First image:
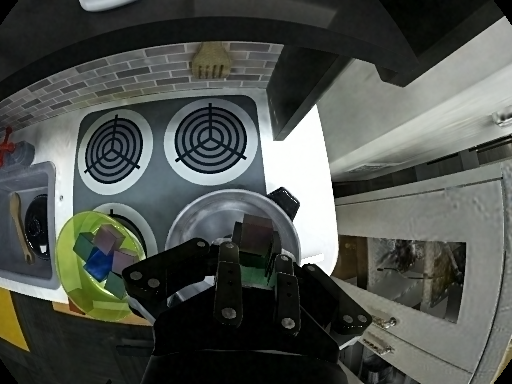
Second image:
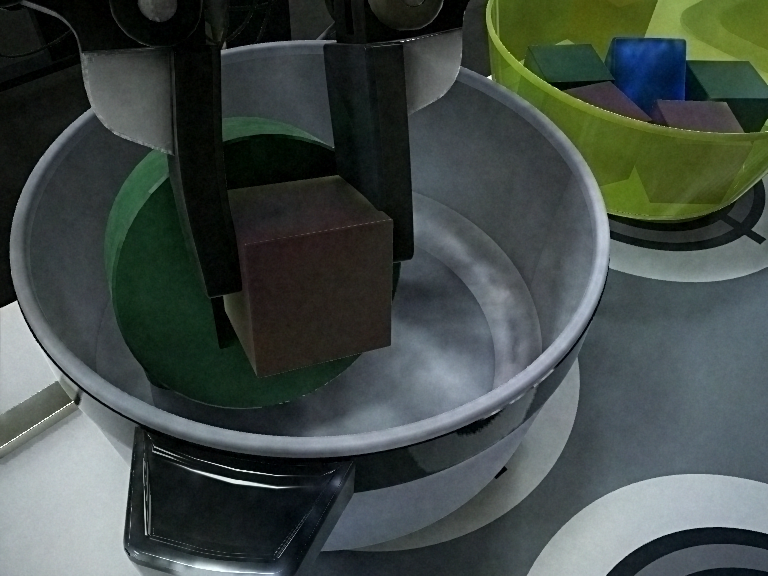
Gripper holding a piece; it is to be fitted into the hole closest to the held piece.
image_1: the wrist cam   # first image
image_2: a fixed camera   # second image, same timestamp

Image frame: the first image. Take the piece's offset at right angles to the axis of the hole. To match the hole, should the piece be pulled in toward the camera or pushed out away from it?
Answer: Pushed out
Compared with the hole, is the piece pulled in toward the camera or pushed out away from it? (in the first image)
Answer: Pulled in
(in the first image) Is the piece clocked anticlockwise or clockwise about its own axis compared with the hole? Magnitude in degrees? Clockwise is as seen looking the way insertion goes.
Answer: 1° clockwise
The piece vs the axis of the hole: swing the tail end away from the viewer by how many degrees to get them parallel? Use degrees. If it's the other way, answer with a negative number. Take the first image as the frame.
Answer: -3
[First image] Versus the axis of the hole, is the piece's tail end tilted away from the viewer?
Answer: yes
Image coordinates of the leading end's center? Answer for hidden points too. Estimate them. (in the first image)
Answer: (251, 247)
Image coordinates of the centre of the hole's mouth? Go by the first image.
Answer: (251, 248)
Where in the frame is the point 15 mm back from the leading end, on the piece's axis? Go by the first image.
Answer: (255, 231)
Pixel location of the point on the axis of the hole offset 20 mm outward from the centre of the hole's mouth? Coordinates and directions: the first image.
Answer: (256, 229)
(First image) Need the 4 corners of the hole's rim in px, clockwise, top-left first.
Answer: (239, 239), (264, 244), (265, 257), (237, 252)
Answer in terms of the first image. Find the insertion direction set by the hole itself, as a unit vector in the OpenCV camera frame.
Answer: [-0.20, 0.95, 0.24]
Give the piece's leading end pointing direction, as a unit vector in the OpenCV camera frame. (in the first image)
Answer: [-0.21, 0.96, 0.18]
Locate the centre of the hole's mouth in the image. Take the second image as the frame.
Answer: (270, 282)
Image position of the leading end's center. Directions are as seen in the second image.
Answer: (281, 243)
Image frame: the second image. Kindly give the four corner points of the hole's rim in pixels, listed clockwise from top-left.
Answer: (200, 238), (322, 215), (331, 321), (219, 349)
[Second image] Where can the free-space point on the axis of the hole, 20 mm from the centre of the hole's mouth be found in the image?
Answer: (300, 322)
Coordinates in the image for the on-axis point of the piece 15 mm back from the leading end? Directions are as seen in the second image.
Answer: (305, 275)
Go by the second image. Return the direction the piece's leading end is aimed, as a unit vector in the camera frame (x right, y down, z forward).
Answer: [-0.42, -0.43, 0.80]
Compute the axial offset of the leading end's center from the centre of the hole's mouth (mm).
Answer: 8.0
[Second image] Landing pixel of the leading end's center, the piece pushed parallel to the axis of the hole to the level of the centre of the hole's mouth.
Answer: (270, 231)
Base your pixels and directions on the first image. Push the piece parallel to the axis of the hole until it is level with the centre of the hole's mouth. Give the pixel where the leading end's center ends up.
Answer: (250, 254)
